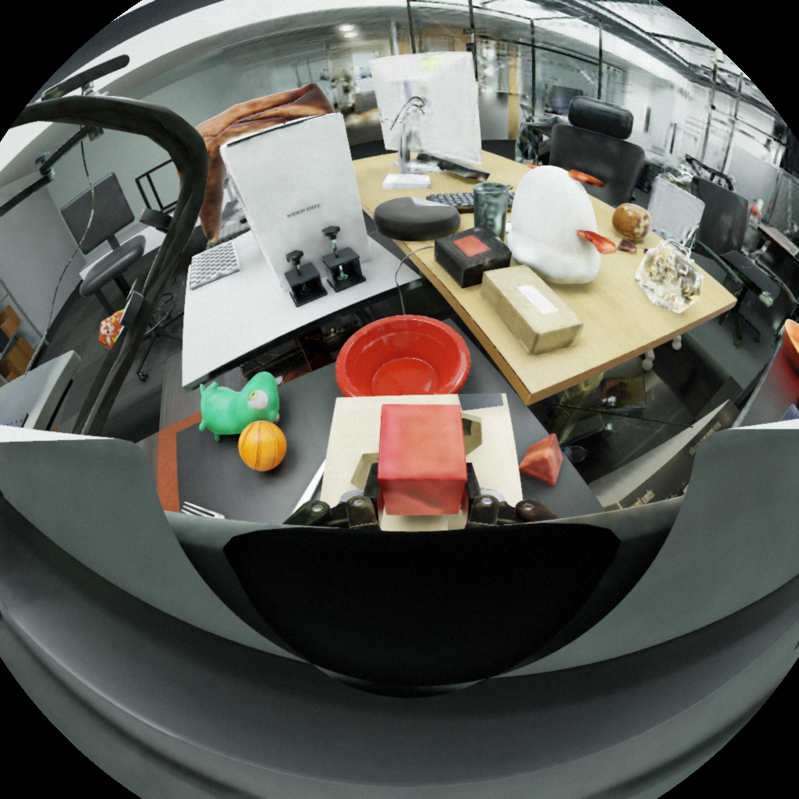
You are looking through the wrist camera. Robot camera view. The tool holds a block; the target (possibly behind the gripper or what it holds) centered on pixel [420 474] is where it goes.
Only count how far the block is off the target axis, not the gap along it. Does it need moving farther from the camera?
Yes.

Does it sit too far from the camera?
No.
